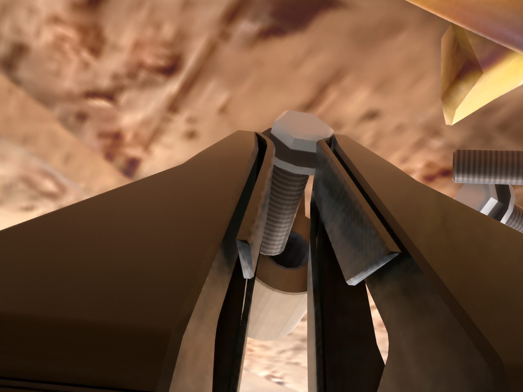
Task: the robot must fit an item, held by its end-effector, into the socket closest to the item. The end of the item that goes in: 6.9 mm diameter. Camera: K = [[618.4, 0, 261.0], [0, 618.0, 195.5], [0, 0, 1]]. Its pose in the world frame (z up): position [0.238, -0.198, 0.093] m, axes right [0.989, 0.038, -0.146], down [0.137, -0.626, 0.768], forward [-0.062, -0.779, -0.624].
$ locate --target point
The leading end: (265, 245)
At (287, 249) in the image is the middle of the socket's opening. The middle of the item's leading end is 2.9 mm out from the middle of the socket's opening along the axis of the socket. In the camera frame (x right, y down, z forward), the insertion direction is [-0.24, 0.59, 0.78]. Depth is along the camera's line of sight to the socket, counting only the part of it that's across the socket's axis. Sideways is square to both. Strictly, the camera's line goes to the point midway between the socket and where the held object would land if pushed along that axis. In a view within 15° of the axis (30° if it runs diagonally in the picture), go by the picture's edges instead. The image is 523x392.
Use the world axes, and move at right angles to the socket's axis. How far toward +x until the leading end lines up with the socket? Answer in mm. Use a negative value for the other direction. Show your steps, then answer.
Move to the right ≈ 4.1 mm, along [0.95, -0.20, 0.25]
Move away from the viewer ≈ 3.6 mm, along [0.24, -0.05, -0.97]
x: 4.1 × 0.95 + 3.6 × 0.24 = 4.8 mm
Answer: +4.8
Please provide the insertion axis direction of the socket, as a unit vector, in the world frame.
[-0.20, -0.98, 0.00]
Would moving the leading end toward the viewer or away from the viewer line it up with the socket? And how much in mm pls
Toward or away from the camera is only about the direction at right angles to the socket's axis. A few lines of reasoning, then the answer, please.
Leading end at (265, 245), socket at (287, 249)
Gap along the axis ≈ 2.9 mm
Pushed straight in, it lands at (262, 253)
Its miss has a component of 15.4 px toward the viewer
Scale that way ≈ 4.25 px/mm
Offset = 15.4 / 4.25 = 3.6 mm
Answer: away, 3.6 mm
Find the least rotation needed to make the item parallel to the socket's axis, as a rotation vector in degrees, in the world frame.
[18, -4, -2]
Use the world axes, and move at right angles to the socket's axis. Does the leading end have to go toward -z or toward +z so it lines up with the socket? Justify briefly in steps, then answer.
Move to the right ≈ 4.1 mm, along [0.95, -0.20, 0.25]
Move away from the viewer ≈ 3.6 mm, along [0.24, -0.05, -0.97]
z: 4.1 × 0.25 + 3.6 × -0.97 = -2.5 mm
Answer: -z
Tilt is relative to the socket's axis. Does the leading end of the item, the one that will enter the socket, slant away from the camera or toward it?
toward
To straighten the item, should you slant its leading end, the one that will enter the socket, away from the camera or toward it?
away
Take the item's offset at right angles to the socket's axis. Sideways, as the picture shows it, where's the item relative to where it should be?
Too far left
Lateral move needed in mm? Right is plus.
4.1 mm
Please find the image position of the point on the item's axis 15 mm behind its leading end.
(287, 180)
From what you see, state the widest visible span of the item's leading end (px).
37 px
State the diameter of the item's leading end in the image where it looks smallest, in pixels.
21 px
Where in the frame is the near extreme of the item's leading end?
(260, 255)
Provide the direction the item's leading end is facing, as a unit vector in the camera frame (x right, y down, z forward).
[-0.24, 0.81, 0.53]
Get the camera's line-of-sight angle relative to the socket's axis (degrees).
36 deg
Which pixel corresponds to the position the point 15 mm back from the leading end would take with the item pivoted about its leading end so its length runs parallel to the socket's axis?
(287, 199)
